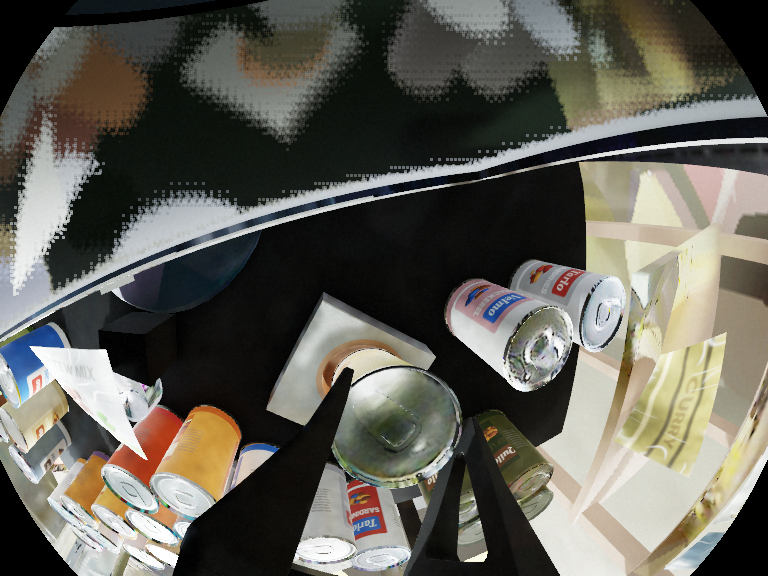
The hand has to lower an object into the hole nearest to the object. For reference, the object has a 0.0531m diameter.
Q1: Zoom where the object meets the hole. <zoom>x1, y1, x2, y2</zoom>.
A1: <zoom>230, 260, 500, 530</zoom>
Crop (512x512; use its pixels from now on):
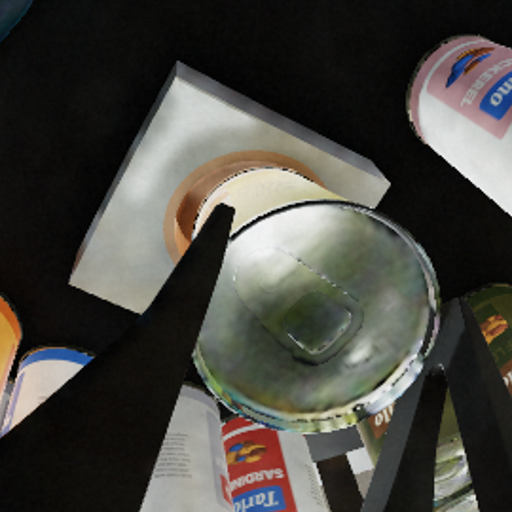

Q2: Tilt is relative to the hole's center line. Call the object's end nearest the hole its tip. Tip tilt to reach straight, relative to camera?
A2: 18.9° toward the camera.

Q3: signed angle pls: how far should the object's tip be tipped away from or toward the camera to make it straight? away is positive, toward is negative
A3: -18.9°

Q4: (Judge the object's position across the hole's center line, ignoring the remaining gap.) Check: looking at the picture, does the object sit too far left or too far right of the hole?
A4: Too far right

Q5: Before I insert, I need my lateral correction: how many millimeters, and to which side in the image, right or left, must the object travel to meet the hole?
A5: 4.8 mm, left

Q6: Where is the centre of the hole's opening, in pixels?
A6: x=250, y=229

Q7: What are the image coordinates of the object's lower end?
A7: x=267, y=239

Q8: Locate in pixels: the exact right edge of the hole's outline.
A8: x=323, y=210

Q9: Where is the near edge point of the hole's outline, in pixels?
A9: x=232, y=163

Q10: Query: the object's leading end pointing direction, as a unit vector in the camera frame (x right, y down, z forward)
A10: [-0.17, 0.13, 0.98]

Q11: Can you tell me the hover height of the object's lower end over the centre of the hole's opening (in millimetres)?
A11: 10.2 mm

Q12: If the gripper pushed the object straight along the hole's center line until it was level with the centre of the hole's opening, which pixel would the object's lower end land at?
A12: x=262, y=225
